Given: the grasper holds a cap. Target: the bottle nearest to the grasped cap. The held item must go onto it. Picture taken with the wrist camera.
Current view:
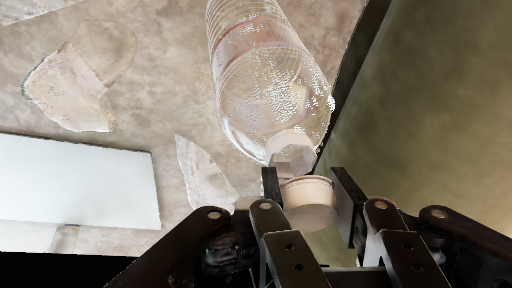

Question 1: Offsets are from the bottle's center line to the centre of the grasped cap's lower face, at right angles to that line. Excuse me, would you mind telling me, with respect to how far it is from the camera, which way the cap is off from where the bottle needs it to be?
Too far from the camera

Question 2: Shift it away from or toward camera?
Toward

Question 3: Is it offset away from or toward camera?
Away

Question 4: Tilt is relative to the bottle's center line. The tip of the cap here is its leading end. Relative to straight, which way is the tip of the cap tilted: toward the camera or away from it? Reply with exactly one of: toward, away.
toward

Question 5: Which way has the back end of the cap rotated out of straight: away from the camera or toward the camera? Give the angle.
Away from the camera, 6°

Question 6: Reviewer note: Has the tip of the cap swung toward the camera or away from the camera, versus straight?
The tip has swung 6° toward the camera.

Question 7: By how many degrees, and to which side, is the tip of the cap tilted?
5° to the right

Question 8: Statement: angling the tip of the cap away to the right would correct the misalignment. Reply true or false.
false
